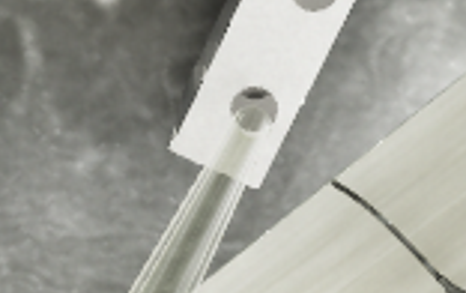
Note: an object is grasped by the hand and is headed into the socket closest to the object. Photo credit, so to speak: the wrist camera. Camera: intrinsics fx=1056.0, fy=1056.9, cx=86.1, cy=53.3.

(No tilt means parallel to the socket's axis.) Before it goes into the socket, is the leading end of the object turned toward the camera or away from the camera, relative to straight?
away
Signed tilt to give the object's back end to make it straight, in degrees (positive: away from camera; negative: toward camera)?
+4°
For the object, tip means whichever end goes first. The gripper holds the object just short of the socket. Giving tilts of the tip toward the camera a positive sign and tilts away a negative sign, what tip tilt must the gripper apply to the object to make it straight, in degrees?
+4°
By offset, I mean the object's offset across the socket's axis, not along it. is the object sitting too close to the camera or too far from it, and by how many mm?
too far from the camera, 1.9 mm
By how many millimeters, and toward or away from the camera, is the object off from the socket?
1.9 mm away from the camera.
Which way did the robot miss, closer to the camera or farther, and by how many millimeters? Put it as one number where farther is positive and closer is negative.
+1.9 mm
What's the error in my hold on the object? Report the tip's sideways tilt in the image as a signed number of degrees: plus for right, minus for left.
7°
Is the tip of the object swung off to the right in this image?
Yes.
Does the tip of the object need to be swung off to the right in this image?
No.
